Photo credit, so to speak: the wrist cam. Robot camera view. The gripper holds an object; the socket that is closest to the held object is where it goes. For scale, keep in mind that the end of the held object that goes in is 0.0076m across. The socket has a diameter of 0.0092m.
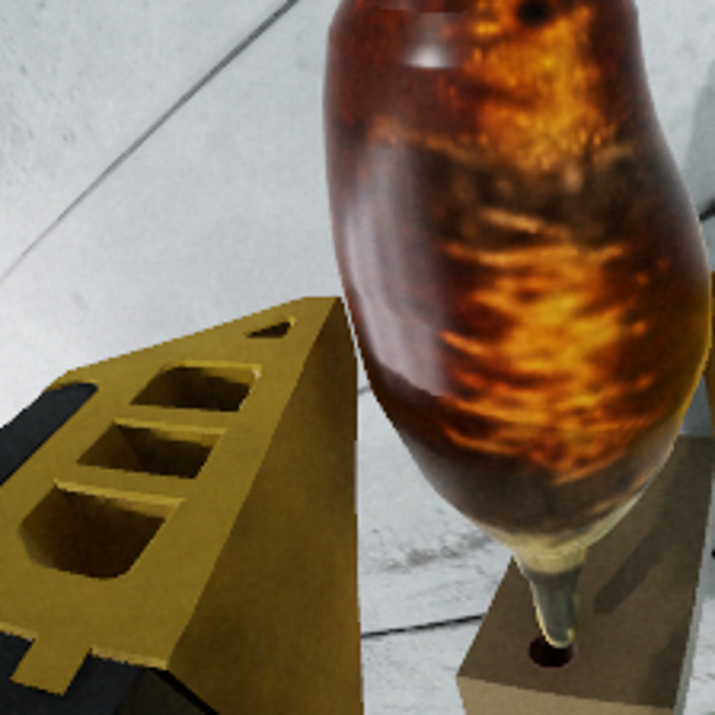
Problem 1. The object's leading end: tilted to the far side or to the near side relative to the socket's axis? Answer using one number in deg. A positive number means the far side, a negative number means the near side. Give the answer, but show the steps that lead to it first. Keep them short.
If it were straight, the object would be seen about 37° from end-on
It's seen about 27° from end-on
Its rear end leans 37 - 27 = 10° to the near side, so its leading end points to the far side
=> 10

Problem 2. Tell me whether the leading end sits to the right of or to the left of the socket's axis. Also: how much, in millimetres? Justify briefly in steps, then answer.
Leading end at (561, 636), socket at (552, 650)
Gap along the axis ≈ 4.6 mm
Pushed straight in, it lands at (562, 649)
Its miss has a component of 10.1 px right
Scale that way ≈ 5.34 px/mm
Offset = 10.1 / 5.34 = 1.9 mm
=> Right, 1.9 mm

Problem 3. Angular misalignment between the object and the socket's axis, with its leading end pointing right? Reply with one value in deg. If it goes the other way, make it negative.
1

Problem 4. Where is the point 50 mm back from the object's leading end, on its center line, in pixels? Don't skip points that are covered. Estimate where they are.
(539, 485)

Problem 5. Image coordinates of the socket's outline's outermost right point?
(576, 647)

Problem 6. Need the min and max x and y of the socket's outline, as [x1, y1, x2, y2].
[528, 632, 576, 668]

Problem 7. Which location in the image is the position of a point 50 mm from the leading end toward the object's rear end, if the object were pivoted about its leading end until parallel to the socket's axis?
(540, 445)

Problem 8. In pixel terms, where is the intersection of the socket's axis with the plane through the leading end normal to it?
(550, 637)
